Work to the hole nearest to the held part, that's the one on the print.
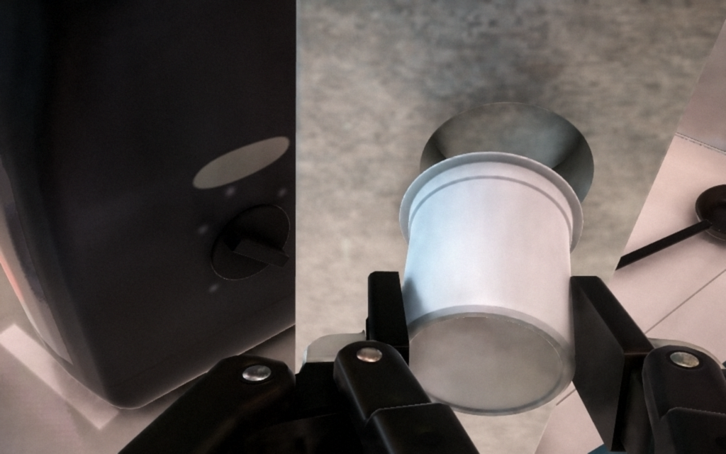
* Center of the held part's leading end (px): [489, 220]
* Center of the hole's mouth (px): [504, 173]
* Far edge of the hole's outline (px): [502, 235]
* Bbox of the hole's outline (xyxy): [419, 102, 593, 235]
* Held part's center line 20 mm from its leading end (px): [486, 278]
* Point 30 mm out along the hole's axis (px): [503, 251]
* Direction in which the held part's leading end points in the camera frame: [0.15, -0.68, 0.71]
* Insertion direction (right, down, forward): [0.15, -0.68, 0.72]
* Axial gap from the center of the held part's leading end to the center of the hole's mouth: 19.4 mm
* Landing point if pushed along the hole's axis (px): [491, 172]
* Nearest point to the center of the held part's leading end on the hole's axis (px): [503, 222]
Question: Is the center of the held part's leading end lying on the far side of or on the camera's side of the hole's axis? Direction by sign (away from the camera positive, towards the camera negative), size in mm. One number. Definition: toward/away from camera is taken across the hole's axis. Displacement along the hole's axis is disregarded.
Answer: -0.4
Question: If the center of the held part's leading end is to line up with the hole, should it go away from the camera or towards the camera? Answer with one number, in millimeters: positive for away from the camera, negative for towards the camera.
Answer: 0.4
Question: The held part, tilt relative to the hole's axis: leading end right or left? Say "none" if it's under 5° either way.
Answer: none
